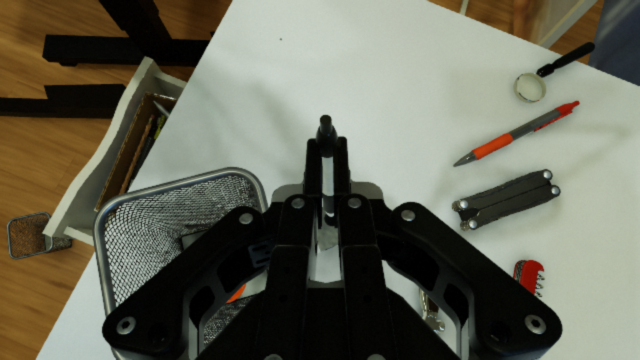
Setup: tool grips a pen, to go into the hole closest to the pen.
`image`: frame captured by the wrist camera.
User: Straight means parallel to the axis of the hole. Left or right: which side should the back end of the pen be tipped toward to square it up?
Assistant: Right

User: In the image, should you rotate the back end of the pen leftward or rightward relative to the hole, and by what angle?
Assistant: Rightward, 6°

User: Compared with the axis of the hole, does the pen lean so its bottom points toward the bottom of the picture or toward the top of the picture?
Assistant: down

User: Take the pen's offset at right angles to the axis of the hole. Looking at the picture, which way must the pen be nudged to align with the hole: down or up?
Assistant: Down
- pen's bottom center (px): (331, 215)
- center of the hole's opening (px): (332, 218)
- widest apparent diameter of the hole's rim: 16 px
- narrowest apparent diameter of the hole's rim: 15 px
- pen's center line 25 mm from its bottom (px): (330, 205)

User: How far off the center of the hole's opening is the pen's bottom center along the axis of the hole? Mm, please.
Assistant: Hard to tell when looking along the axis: roughly 0 to 27 mm. A look from the side would settle it.
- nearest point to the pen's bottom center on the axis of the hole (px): (332, 218)
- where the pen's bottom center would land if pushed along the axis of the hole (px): (331, 215)
